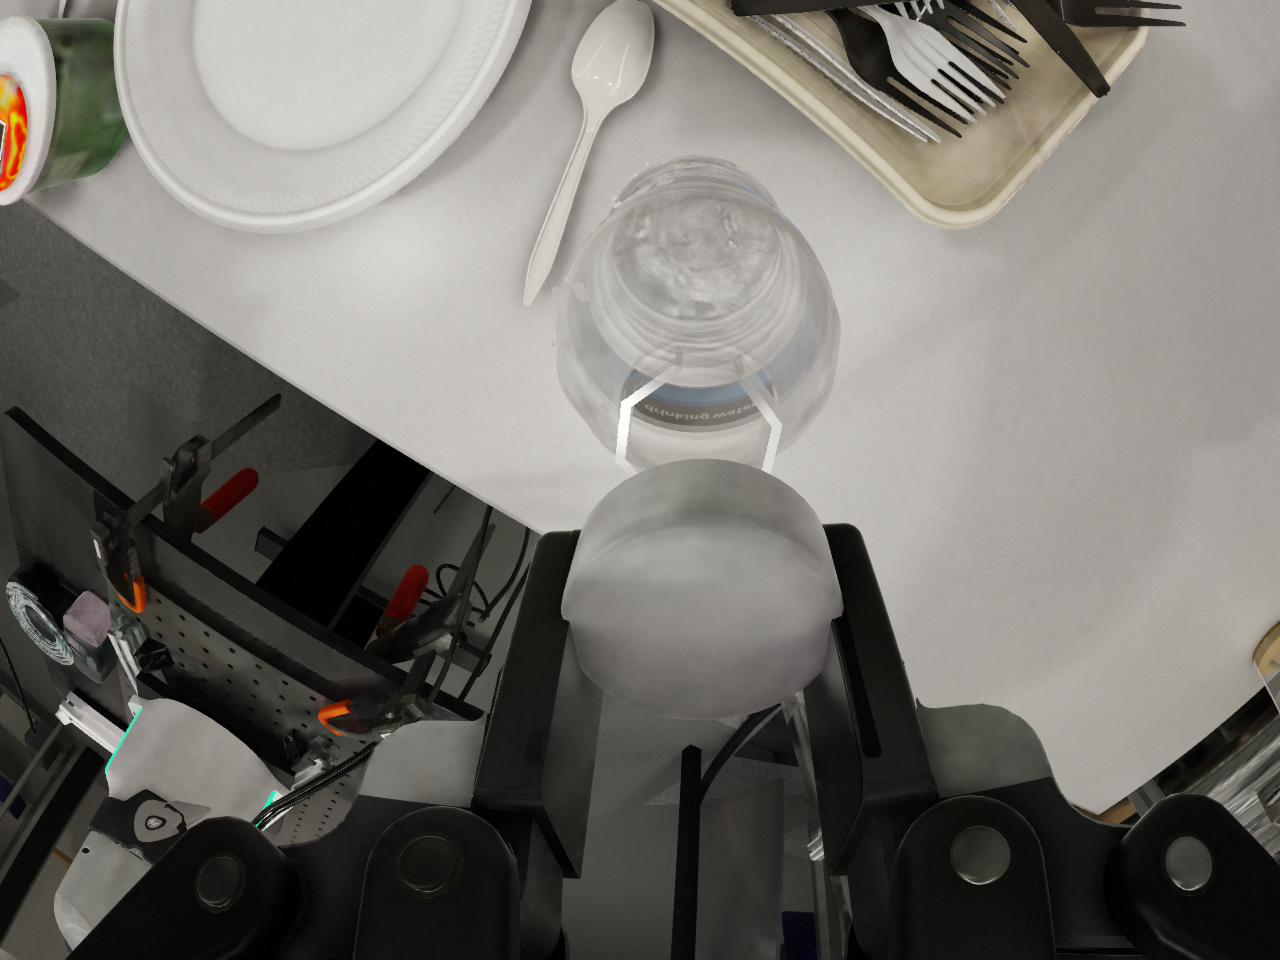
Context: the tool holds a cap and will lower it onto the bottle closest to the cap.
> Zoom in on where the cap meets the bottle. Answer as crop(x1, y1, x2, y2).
crop(490, 240, 1000, 750)
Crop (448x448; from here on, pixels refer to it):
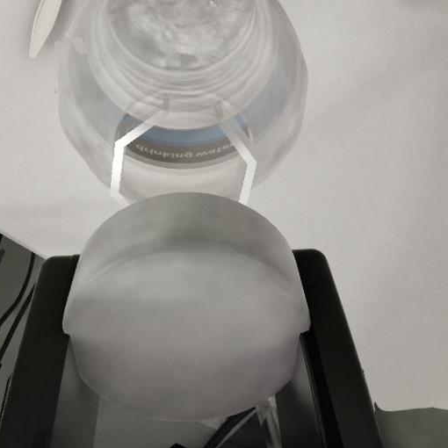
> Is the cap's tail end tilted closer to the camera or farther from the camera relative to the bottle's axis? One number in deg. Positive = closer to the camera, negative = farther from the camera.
0
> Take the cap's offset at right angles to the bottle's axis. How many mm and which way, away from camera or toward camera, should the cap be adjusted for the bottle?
5.3 mm toward the camera.
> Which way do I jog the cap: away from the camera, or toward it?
toward
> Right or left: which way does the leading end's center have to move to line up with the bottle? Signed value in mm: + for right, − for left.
-0.5
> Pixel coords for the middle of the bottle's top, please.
(183, 178)
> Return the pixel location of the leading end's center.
(186, 285)
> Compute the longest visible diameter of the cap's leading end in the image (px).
220
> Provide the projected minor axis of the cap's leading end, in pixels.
174
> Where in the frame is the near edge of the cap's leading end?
(186, 187)
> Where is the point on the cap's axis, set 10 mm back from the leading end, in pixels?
(186, 337)
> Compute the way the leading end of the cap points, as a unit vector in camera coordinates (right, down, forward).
[0.08, -0.51, 0.86]
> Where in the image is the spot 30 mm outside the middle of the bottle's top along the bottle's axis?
(183, 299)
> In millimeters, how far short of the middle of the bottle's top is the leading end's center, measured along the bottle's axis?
20.9 mm
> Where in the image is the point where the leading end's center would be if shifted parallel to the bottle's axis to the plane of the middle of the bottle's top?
(186, 206)
